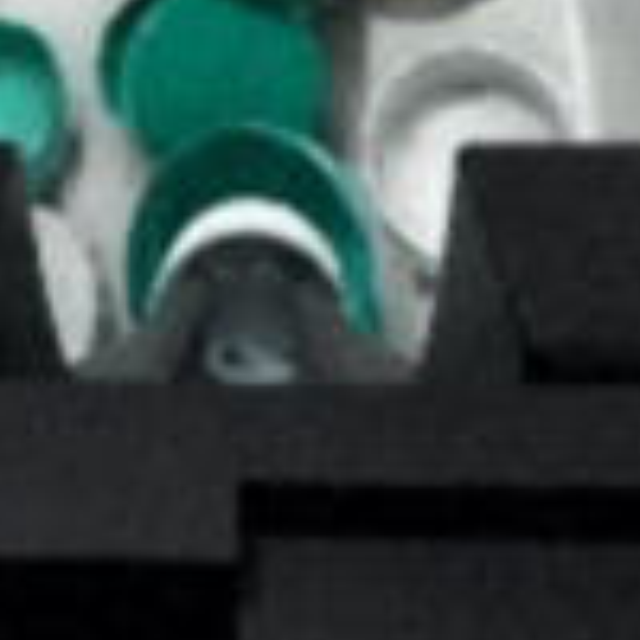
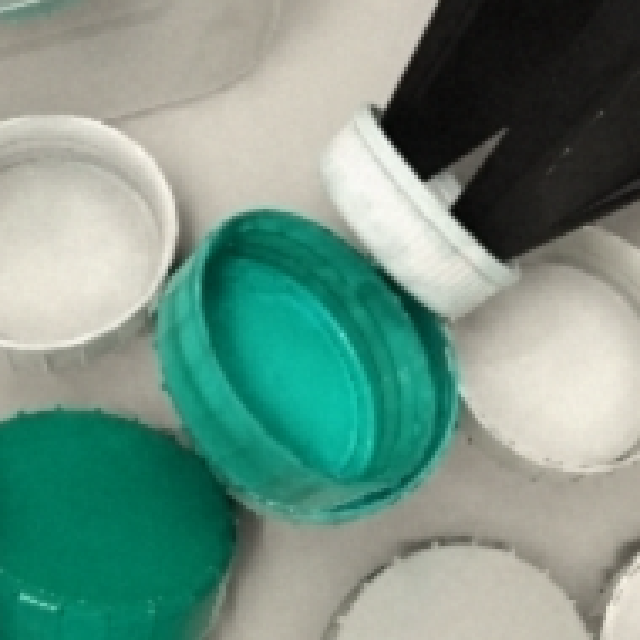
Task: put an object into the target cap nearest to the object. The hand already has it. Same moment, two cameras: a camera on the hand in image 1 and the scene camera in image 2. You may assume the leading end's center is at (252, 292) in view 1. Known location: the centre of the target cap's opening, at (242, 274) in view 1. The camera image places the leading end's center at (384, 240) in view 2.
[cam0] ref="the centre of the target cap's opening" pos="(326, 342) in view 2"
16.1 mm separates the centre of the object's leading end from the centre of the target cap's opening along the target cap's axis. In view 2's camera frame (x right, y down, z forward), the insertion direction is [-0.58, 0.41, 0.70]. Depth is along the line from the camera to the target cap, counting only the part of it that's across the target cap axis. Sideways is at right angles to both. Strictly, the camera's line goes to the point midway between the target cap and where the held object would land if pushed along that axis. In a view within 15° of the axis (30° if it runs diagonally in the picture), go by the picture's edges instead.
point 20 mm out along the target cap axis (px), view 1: (204, 314)
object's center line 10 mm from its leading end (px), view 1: (250, 340)
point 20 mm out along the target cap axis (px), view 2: (435, 267)
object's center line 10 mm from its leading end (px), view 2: (445, 187)
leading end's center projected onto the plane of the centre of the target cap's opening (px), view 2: (299, 302)
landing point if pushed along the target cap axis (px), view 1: (278, 262)
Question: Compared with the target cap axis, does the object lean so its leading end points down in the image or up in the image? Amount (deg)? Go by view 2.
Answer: down, 6°
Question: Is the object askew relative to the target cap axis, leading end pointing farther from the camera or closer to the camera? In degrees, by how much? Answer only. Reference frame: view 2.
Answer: closer, 20°
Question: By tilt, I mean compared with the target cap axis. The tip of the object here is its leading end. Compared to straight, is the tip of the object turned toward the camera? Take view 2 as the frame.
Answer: Yes
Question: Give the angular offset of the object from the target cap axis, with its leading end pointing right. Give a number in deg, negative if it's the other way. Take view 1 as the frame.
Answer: -13
